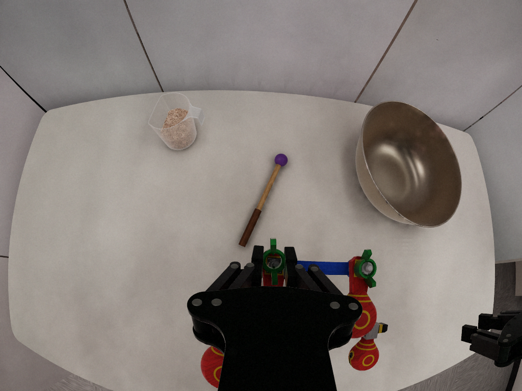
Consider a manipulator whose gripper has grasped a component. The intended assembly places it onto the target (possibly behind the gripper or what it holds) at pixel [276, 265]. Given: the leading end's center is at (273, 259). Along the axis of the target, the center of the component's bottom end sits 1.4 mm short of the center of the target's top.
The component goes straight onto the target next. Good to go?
No. Swing the component's rear end 4.1 degrees right and 5.1 degrees toward the top of the picture, pivoting on its leading end. Move the component 2.6 mm right and 4.8 mm toward the bottom of the picture. Then guide it straight on.
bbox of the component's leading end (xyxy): [261, 248, 284, 271]
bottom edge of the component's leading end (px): (273, 271)
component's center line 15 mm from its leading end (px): (274, 261)
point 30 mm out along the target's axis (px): (282, 267)
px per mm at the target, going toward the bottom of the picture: 1.3
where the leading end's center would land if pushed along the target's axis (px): (273, 259)
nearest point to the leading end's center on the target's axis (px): (276, 265)
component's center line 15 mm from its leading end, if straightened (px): (275, 260)
